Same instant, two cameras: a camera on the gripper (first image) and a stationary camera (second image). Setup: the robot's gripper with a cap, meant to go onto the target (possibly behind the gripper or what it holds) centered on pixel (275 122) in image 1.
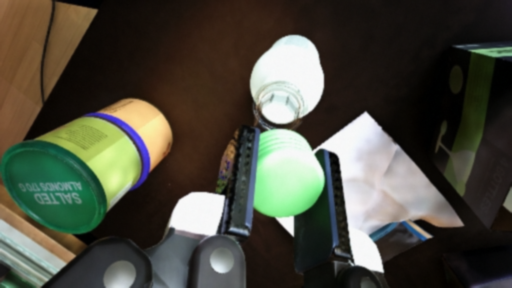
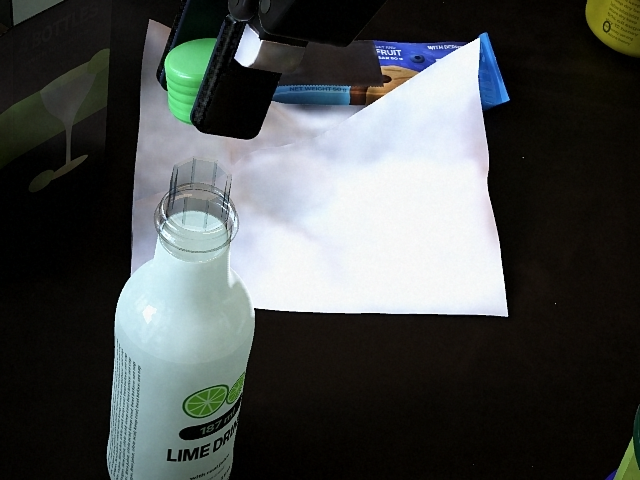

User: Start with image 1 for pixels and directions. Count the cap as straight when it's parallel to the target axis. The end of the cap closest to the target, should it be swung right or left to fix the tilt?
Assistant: It should be swung right.
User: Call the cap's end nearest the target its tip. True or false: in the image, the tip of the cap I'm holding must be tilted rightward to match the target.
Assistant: True
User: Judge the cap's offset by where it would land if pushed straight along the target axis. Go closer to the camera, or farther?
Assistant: Closer.
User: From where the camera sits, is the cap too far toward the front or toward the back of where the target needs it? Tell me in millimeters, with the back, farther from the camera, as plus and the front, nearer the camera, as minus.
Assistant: +3.2 mm
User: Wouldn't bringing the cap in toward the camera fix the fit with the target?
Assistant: Yes
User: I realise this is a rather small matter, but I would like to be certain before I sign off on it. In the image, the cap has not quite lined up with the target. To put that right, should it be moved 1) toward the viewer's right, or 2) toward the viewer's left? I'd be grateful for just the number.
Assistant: 2
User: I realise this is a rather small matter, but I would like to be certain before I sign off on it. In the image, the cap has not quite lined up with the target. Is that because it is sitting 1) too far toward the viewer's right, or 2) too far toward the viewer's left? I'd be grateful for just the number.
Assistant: 1
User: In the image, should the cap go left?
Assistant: Yes
